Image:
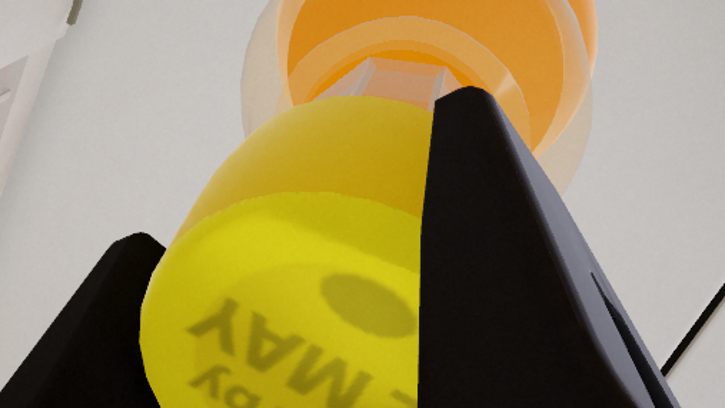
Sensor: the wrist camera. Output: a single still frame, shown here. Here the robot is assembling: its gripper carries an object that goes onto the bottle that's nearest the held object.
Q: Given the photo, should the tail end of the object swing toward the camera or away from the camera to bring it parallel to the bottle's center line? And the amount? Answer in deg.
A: toward, 5°
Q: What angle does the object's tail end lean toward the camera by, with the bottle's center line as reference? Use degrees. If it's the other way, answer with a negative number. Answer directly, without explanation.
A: -5
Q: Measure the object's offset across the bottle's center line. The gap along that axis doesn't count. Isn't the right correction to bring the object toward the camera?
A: No
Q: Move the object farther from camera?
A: Yes
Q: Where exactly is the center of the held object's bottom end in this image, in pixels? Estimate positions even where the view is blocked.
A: [363, 246]
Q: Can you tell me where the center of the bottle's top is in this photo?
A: [381, 196]
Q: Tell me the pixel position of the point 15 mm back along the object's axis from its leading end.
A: [332, 346]
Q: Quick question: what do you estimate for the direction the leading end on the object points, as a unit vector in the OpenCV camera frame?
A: [0.23, -0.41, 0.88]
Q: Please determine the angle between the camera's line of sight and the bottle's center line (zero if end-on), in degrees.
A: 23°
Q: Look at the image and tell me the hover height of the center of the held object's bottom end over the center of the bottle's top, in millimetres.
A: 18.7 mm
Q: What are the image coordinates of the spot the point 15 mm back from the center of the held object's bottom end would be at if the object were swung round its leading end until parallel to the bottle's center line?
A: [334, 333]
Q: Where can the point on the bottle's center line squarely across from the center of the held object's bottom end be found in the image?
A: [355, 275]
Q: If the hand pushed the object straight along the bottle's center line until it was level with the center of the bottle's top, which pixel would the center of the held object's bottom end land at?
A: [388, 171]
